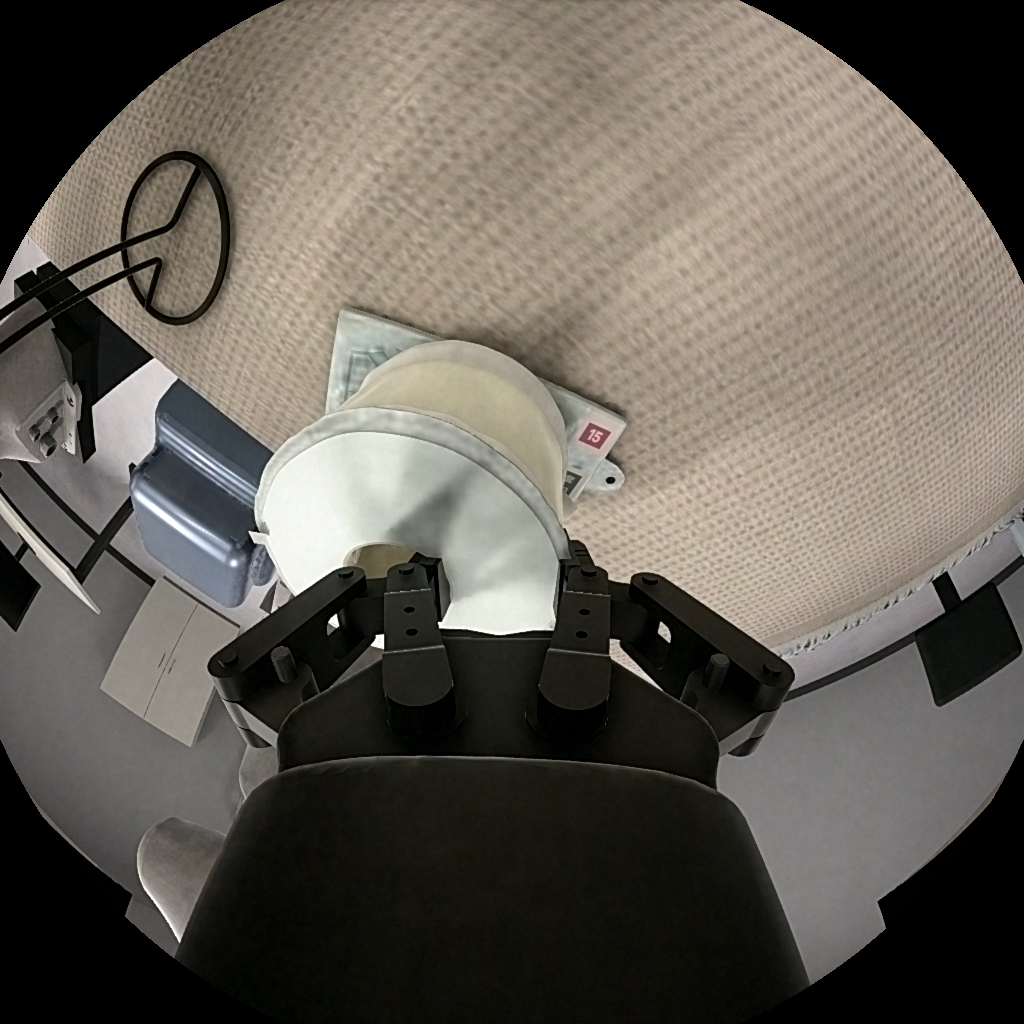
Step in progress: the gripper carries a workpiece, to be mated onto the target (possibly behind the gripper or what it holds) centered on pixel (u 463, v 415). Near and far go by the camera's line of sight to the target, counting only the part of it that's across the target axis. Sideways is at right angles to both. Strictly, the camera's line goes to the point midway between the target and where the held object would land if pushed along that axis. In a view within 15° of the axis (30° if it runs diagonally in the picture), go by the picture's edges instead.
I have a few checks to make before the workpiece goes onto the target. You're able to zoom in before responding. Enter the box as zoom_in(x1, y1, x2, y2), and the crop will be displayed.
zoom_in(250, 210, 730, 690)
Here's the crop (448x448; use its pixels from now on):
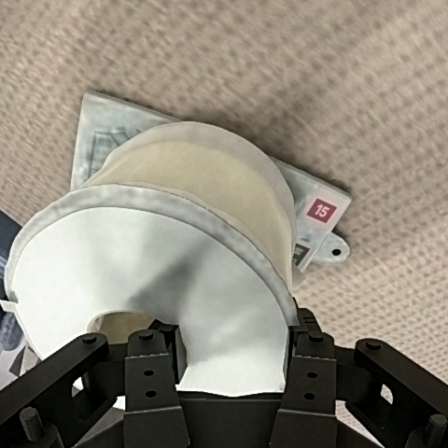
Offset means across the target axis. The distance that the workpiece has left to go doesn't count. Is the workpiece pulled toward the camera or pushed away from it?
pushed
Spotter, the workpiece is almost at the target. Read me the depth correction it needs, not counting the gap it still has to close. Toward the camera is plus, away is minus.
+15.7 mm
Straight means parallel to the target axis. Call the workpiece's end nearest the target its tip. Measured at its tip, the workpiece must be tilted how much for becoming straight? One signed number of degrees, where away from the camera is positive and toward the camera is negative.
-7°
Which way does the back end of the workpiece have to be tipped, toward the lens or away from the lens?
Away from the lens
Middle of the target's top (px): (199, 191)
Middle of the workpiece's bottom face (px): (184, 225)
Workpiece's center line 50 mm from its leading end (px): (160, 273)
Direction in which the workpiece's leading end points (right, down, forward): [0.11, -0.61, 0.79]
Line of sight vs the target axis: 33 degrees
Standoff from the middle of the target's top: 16.4 mm
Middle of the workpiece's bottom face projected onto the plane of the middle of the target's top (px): (191, 210)
